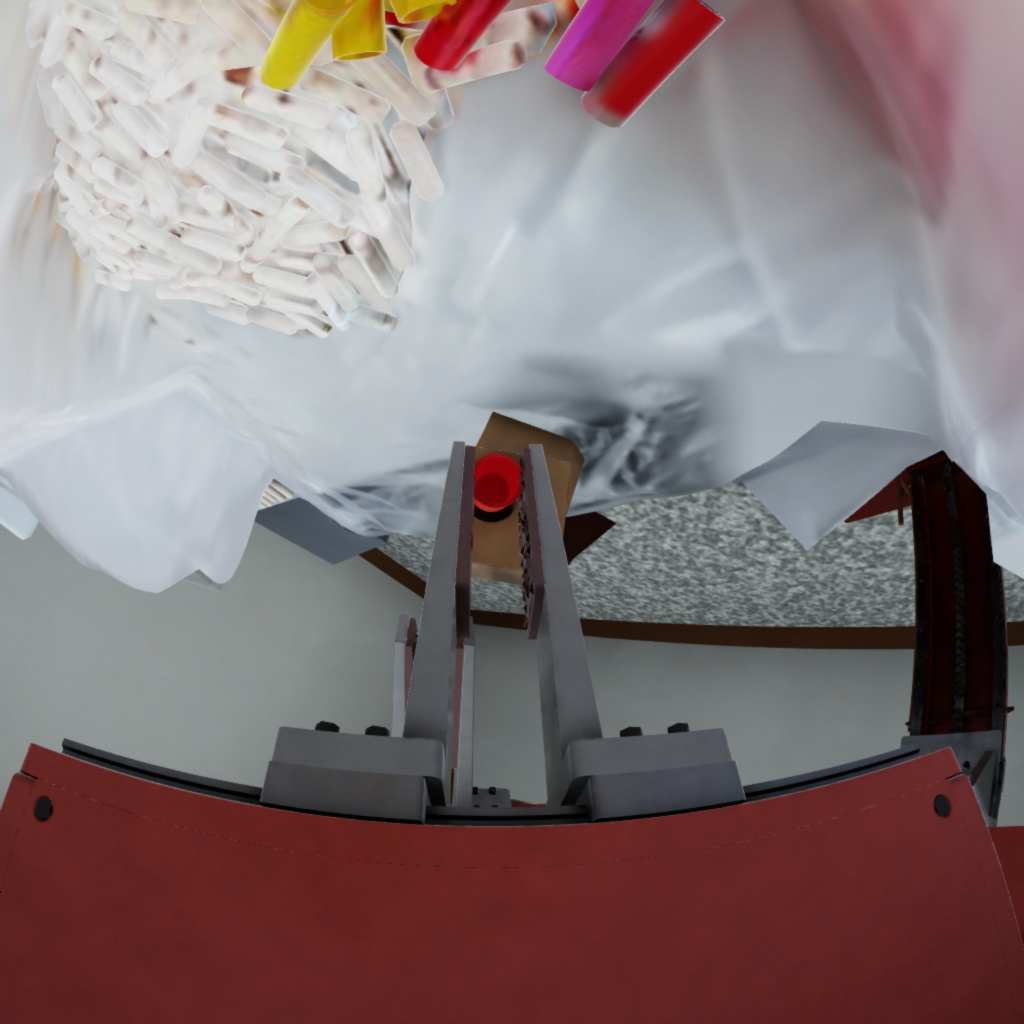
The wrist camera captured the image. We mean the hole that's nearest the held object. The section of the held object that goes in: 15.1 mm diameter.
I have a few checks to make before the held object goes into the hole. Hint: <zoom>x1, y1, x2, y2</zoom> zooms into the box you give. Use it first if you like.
<zoom>410, 380, 580, 550</zoom>
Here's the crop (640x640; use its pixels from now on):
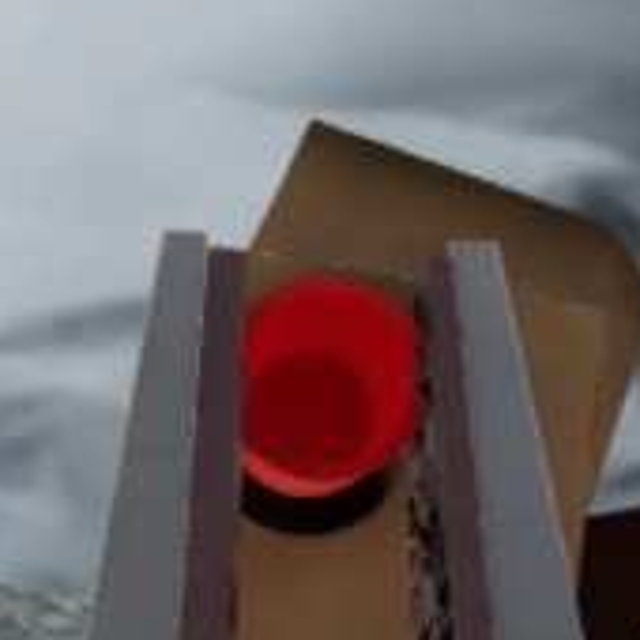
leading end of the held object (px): (305,419)
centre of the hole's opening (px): (305,436)
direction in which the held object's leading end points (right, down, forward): [-0.08, 0.03, 1.00]
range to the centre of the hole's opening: 19.0 cm
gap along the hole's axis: 0.0030 m
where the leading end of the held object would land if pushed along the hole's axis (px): (304,427)
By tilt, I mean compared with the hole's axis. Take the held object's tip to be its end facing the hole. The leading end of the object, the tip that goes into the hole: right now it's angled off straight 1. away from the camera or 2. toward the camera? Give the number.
1
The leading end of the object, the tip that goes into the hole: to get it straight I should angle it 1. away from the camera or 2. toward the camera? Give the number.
2
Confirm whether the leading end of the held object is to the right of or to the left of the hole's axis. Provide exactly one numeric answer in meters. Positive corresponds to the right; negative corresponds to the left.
-0.0003
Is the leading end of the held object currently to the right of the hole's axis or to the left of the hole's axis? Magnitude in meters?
left, 0.0003 m
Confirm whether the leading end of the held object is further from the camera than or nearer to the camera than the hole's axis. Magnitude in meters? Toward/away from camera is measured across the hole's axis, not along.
further, 0.0008 m
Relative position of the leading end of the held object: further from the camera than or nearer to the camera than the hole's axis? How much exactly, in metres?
further, 0.0008 m
